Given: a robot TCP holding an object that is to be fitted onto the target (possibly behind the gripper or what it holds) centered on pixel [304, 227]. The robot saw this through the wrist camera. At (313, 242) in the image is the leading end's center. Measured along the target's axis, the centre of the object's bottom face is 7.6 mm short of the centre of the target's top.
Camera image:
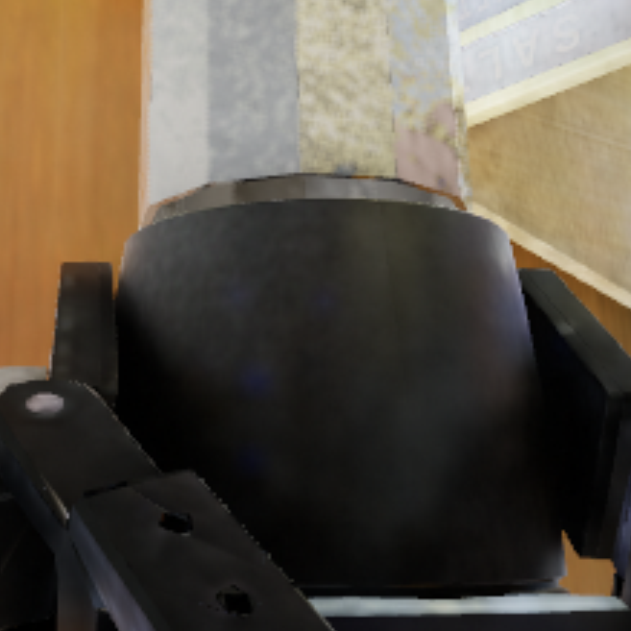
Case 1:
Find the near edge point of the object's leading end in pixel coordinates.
(312, 195)
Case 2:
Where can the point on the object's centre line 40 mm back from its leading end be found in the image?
(324, 557)
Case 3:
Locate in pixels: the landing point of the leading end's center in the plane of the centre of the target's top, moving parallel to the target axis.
(311, 189)
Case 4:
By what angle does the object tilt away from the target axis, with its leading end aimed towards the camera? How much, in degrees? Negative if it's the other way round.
3
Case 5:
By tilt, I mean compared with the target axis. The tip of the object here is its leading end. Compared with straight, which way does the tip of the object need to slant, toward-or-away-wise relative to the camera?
Away from the camera
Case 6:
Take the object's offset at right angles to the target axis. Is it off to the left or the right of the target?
right
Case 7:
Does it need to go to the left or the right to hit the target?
left
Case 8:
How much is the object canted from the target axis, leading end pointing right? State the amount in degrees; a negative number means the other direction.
0
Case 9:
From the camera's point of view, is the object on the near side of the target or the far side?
The near side.
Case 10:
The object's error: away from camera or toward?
Toward the camera.
